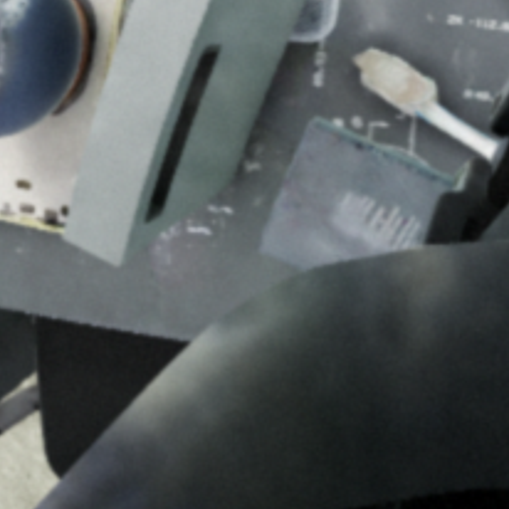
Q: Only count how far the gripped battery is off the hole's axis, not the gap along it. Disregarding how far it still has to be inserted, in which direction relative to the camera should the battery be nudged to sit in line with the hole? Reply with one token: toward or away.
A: toward
